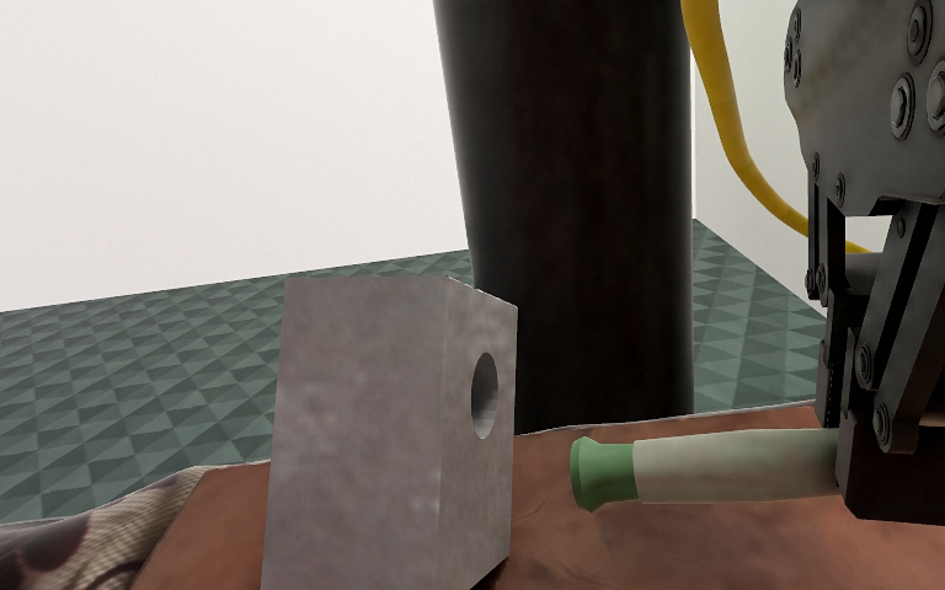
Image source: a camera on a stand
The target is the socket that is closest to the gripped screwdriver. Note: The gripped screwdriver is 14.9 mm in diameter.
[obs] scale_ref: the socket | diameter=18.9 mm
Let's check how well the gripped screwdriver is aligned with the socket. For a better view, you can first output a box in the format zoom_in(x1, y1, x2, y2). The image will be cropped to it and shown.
zoom_in(380, 100, 870, 590)
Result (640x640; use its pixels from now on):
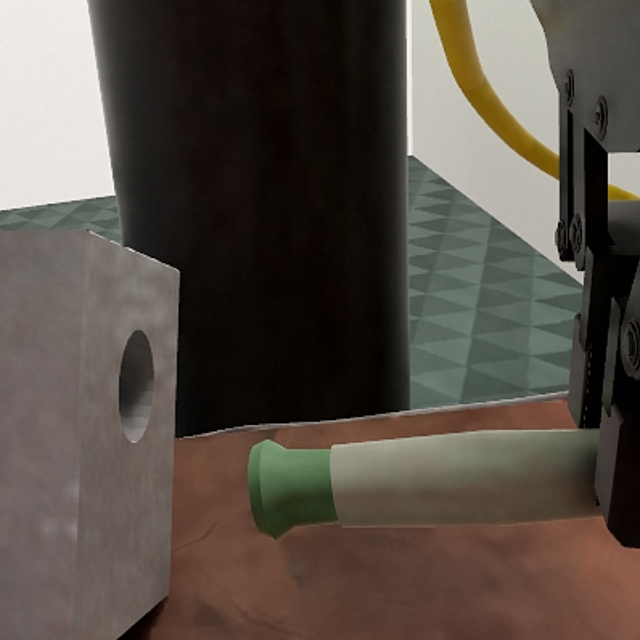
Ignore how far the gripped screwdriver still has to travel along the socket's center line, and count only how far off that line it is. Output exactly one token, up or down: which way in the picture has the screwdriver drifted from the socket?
down
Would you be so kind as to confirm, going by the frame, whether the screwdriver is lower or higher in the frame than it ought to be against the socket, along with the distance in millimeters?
Lower, 15.1 mm
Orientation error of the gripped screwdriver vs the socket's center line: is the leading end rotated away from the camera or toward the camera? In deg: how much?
4° away
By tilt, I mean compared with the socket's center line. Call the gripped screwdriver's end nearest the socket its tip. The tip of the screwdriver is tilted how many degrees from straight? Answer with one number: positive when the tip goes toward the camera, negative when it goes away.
-4°
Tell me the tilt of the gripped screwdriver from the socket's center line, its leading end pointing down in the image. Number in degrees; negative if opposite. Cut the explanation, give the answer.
8
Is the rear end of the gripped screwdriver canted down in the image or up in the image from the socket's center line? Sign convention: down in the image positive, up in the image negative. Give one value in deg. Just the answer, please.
-8
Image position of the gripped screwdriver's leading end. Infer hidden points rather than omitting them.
(259, 489)
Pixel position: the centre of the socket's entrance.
(137, 385)
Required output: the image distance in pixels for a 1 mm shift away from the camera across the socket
1.9
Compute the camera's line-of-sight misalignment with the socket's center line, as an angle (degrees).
72
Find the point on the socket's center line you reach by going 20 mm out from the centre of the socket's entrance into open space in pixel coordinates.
(254, 391)
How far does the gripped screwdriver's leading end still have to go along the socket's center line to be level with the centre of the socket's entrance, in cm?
2.17 cm
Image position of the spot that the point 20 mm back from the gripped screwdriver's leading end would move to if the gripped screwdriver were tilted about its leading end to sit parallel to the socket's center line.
(395, 501)
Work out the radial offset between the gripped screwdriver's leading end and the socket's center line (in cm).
1.52
